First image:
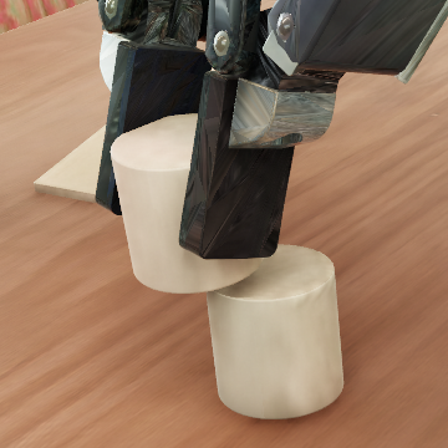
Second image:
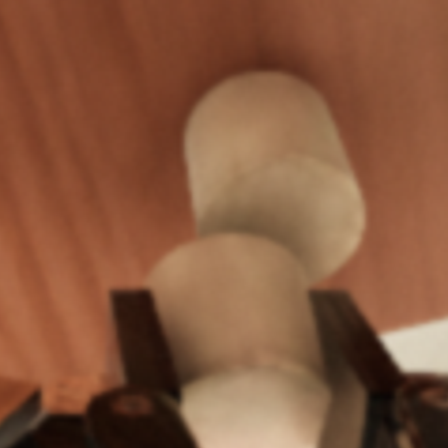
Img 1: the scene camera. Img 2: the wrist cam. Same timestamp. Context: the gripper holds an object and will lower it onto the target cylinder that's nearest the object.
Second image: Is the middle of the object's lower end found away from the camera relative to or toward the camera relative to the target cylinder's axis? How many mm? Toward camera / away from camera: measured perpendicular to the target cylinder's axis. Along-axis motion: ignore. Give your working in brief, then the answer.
The second image: leading end at x=222, y=295, target cylinder at x=282, y=229
The first image: leading end at x=199, y=261, target cylinder at x=269, y=270
Let g be the gap along the axis, d the offset away from the second image's camera, and s the offset to the right in the second image
s ≈ -12.5 mm
In the second image it looks 8.2 mm out along the axis: 0.62 g + 0.78 d + 0.05 s = 8.2
In the first image it looks 3.1 mm out along the axis: 0.91 g - 0.34 d - 0.25 s = 3.1
Solving: g = 3.2 mm, d = 8.7 mm
Answer: away, 8.7 mm
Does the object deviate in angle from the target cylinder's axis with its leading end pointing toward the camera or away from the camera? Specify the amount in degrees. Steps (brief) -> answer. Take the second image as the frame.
If it were straight, the object would be seen about 41° from end-on
It's seen about 45° from end-on
Its rear end leans 45 - 41 = 4° away from the camera, so its leading end points toward the camera
Answer: toward, 4 degrees
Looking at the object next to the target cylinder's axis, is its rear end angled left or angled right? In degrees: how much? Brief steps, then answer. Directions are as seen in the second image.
Leading end at x=222, y=295
20 mm back along its center line: x=238, y=383
If it were straight, that would be at x=237, y=377
The difference has a component of 0.1 px right
At about 6.3 px/mm, that's 0.1 / 6.3 = 0.0 mm
Its rear end leans asin(0.0 / 20) = 0° that way
Answer: 0 degrees
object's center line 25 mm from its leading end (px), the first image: x=182, y=158
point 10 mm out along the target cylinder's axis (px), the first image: x=265, y=228
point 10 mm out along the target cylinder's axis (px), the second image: x=292, y=266
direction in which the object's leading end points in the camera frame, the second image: [-0.03, -0.67, 0.75]
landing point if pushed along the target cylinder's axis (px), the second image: x=220, y=283
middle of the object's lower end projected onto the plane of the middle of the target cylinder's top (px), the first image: x=200, y=275
